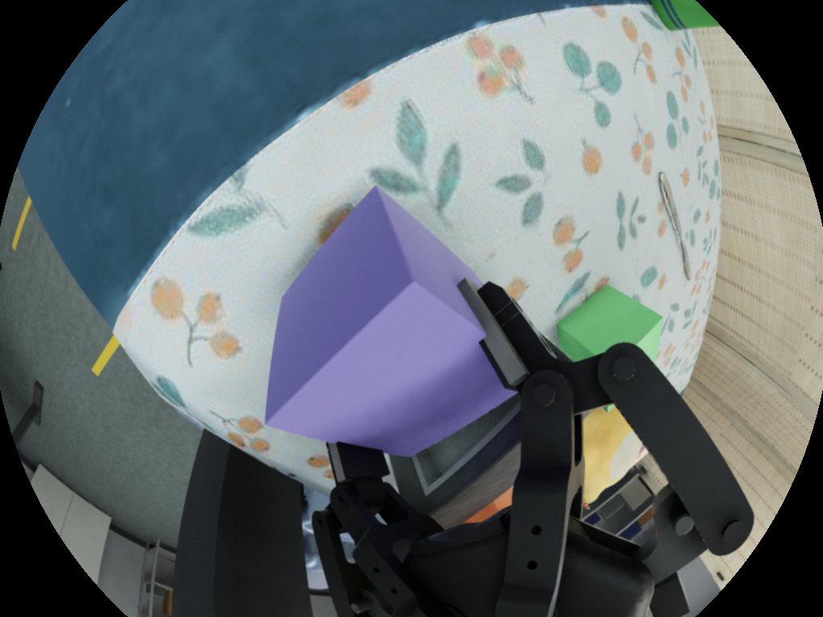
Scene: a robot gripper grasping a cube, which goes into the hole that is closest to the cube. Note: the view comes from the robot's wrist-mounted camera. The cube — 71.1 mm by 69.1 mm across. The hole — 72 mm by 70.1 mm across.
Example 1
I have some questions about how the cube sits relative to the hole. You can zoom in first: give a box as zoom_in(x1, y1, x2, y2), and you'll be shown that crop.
zoom_in(220, 120, 640, 540)
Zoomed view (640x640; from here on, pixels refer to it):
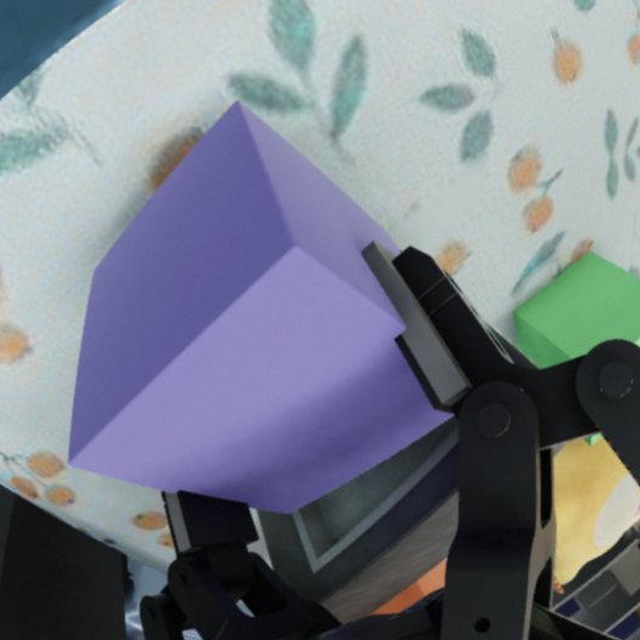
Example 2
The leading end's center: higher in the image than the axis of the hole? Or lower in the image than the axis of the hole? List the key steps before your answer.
Leading end at [343, 368], hole at [349, 411]
Gap along the axis ≈ 10.6 mm
Pushed straight in, it lands at [366, 379]
Its miss has a component of 36.9 px up in the image
Scale that way ≈ 3.01 px/mm
Offset = 36.9 / 3.01 = 12.3 mm
Answer: higher
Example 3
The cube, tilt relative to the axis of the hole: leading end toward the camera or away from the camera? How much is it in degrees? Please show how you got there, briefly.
If it were straight, the cube would be seen about 52° from end-on
It's seen about 43° from end-on
Its back end leans 52 - 43 = 9° toward the camera, so its leading end points away from the camera
Answer: away, 9°
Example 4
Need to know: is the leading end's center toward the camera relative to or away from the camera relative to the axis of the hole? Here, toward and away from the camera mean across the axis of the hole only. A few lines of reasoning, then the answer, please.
Leading end at [343, 368], hole at [349, 411]
Gap along the axis ≈ 10.6 mm
Pushed straight in, it lands at [366, 379]
Its miss has a component of 2.9 px toward the camera
Scale that way ≈ 1.97 px/mm
Offset = 2.9 / 1.97 = 1.5 mm
Answer: toward
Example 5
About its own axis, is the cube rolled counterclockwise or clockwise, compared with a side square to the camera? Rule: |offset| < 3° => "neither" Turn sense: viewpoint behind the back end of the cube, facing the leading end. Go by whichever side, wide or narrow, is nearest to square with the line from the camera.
clockwise
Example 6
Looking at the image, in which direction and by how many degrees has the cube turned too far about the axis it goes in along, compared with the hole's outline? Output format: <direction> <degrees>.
clockwise 12
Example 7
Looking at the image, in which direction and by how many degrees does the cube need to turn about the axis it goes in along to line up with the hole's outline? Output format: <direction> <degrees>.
counterclockwise 12
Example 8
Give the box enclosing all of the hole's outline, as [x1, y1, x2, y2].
[266, 280, 483, 559]
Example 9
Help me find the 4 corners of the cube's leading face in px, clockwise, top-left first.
[251, 351], [388, 233], [489, 391], [289, 514]
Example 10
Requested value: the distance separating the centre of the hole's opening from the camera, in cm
14.8 cm
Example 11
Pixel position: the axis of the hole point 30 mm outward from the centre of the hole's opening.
[277, 383]
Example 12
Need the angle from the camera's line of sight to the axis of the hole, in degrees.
49°
